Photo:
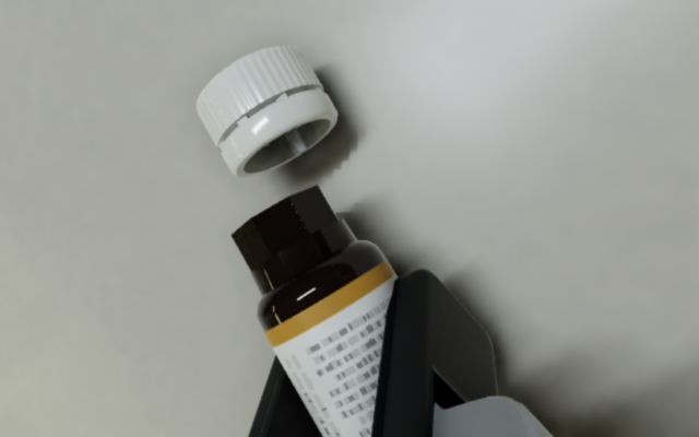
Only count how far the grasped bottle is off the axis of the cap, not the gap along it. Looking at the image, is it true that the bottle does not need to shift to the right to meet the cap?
No

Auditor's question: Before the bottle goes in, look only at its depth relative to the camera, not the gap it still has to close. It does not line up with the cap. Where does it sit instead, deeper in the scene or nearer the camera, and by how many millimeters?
Nearer the camera, 6 mm
